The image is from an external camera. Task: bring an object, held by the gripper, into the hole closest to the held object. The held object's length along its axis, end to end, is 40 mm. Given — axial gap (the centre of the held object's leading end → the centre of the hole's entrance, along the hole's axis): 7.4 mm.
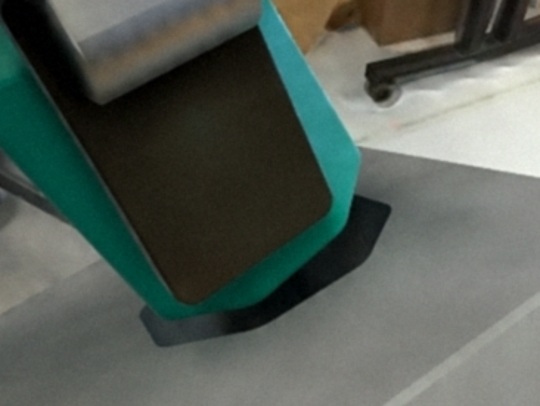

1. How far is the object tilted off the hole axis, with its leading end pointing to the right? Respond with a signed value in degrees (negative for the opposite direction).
9

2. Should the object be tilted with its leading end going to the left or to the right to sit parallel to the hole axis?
Left

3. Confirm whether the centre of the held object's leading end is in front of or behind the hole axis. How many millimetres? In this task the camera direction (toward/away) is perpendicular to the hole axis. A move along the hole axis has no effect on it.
0.3 mm behind

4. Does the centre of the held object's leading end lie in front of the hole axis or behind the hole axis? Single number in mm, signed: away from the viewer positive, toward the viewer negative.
0.3

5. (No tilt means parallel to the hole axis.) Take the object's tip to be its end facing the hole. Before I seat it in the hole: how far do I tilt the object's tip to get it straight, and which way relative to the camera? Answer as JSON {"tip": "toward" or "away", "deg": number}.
{"tip": "toward", "deg": 15}

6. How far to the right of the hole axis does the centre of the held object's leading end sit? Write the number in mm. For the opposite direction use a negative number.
0.5
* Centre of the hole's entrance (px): (264, 260)
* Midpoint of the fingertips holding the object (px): (193, 197)
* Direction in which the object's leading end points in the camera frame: [0.44, 0.72, 0.54]
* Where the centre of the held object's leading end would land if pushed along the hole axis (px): (267, 258)
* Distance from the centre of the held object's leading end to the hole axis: 0.6 mm
